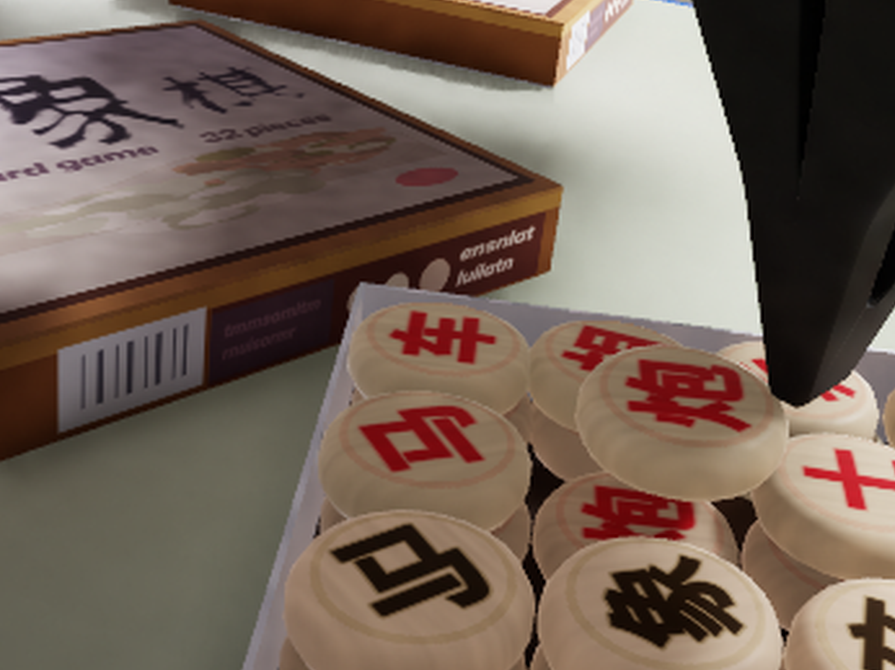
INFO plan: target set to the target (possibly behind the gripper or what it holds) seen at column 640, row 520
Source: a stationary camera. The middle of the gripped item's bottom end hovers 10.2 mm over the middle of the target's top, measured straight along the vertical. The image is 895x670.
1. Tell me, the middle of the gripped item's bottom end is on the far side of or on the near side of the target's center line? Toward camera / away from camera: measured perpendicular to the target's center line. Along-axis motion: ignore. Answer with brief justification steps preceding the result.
Lower end at [676, 445], target at [640, 520]
Gap along the axis ≈ 10.2 mm
Pushed straight on, it lands at [662, 511]
Its miss has a component of 13.2 px to the far side
Scale that way ≈ 4.4 px/mm
Offset = 13.2 / 4.4 = 3.0 mm
So: far side
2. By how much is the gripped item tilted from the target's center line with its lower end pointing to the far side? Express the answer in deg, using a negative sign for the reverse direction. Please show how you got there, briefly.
If it were straight, the gripped item would be seen about 59° from end-on
It's seen about 55° from end-on
Its top leans 59 - 55 = 4° to the near side, so its lower end points to the far side
So: 4
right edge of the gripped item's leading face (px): [775, 466]
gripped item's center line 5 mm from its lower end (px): [682, 413]
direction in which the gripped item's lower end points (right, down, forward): [-0.12, 0.88, 0.46]
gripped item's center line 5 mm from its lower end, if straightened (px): [683, 411]
